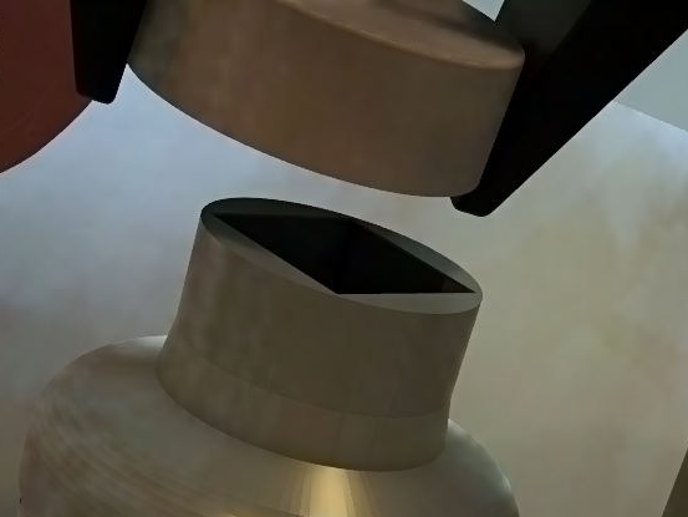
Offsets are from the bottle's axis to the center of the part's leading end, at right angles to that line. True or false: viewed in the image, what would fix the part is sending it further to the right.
True
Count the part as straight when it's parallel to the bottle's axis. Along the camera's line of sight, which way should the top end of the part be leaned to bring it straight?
Away from the camera
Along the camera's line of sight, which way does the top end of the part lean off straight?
Toward the camera
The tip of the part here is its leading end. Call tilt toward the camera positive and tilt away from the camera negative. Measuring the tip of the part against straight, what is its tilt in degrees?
-2.9°
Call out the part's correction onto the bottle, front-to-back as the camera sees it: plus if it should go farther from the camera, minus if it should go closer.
-7.3 mm
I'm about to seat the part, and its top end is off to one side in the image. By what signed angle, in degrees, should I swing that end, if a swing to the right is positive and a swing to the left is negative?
-3.4°
